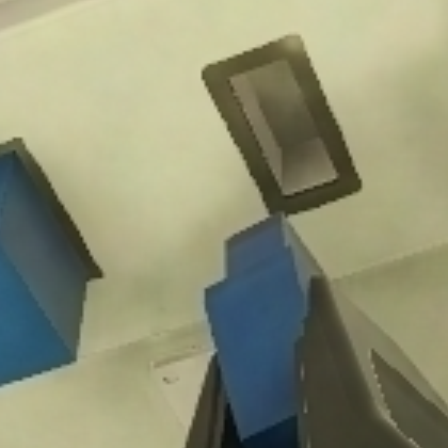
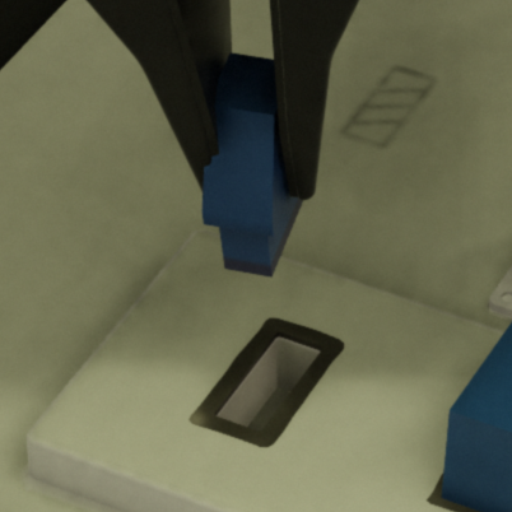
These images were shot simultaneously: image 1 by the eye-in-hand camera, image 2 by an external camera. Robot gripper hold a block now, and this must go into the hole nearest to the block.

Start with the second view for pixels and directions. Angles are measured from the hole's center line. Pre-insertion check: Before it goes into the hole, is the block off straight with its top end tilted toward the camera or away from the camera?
Its top end is tilted 6° toward the camera.
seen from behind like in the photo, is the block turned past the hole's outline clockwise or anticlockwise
anticlockwise
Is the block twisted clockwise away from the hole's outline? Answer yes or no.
No
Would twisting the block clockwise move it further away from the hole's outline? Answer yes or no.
No
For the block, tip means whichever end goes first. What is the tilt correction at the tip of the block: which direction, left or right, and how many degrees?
Left, 5°
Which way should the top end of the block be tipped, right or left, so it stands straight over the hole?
It should be tipped right.
